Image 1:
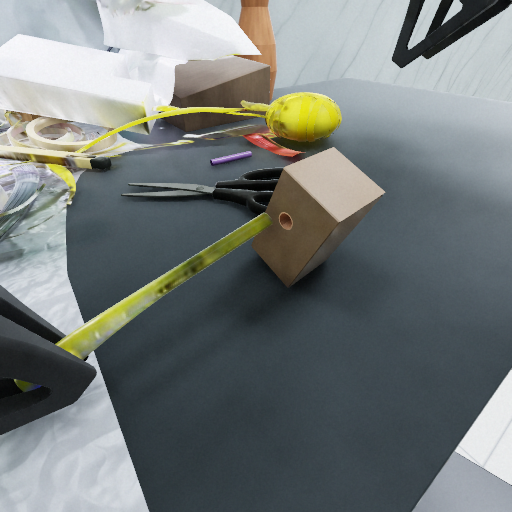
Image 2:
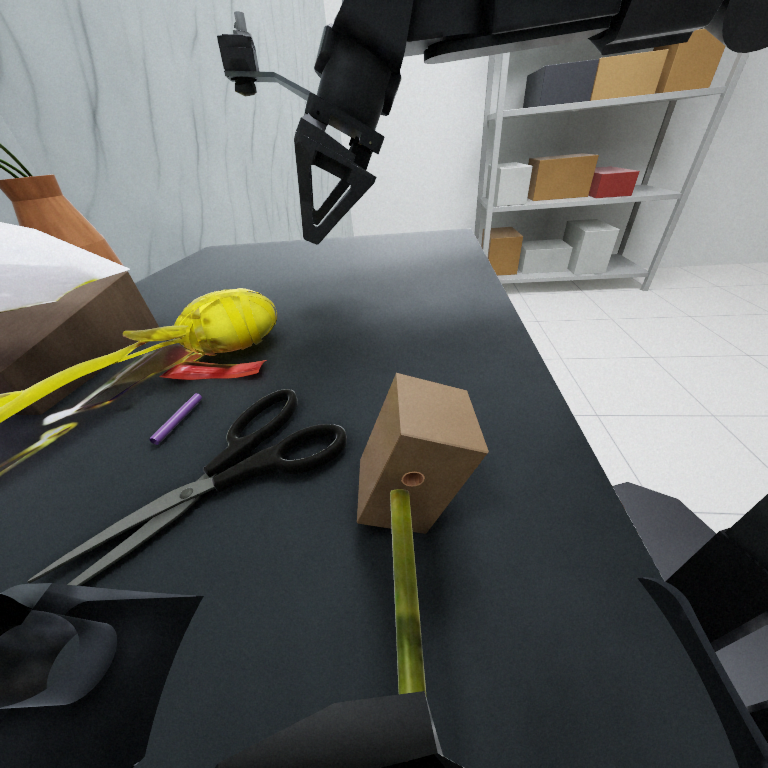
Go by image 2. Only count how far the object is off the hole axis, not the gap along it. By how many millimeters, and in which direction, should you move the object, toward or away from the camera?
2 mm away from the camera
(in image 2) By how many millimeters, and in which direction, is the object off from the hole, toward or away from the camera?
2 mm toward the camera
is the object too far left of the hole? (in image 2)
yes
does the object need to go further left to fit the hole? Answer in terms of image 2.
no
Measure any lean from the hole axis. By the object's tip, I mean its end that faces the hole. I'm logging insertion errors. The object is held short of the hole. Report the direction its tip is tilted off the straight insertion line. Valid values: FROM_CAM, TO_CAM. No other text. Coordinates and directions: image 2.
TO_CAM
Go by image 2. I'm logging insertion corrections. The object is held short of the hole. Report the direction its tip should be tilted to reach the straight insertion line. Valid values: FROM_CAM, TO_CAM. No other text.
FROM_CAM
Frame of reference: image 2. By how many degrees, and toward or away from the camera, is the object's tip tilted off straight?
7 degrees, toward the camera.
